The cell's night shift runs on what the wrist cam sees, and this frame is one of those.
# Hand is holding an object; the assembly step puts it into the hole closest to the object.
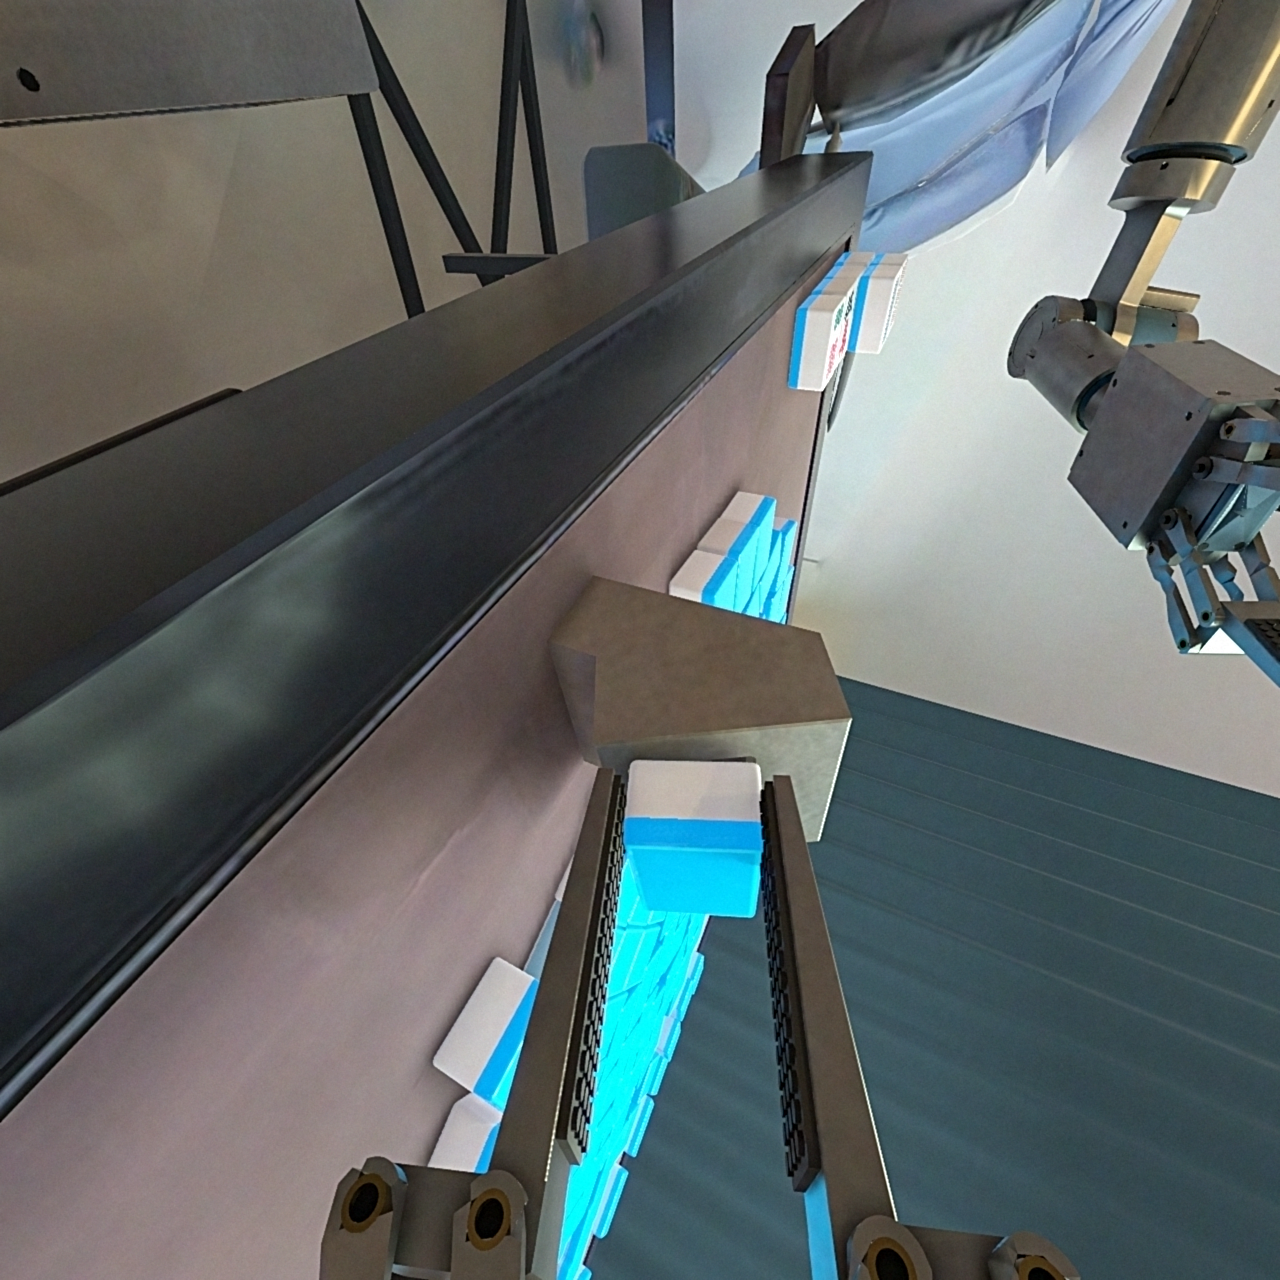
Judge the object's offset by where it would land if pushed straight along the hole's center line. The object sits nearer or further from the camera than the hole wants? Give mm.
Nearer, 6 mm.

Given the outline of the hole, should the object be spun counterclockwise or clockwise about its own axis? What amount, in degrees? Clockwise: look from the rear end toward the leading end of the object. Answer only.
counterclockwise, 1.0 degrees

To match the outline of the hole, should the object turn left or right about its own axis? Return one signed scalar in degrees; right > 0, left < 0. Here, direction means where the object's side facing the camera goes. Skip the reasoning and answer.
-1.0

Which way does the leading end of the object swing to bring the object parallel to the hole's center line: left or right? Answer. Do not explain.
left

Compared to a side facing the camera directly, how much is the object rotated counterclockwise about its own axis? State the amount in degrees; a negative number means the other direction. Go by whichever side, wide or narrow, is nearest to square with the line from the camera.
2.2

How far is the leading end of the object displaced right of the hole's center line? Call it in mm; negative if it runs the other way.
0
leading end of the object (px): (696, 803)
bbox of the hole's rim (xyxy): [627, 755, 756, 843]
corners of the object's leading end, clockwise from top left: (629, 758), (760, 761), (752, 841), (646, 837)
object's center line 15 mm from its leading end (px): (695, 850)
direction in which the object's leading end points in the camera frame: [0.09, -0.72, 0.69]
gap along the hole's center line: 3 mm
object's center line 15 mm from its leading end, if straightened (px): (701, 850)
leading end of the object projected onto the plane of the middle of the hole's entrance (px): (695, 795)
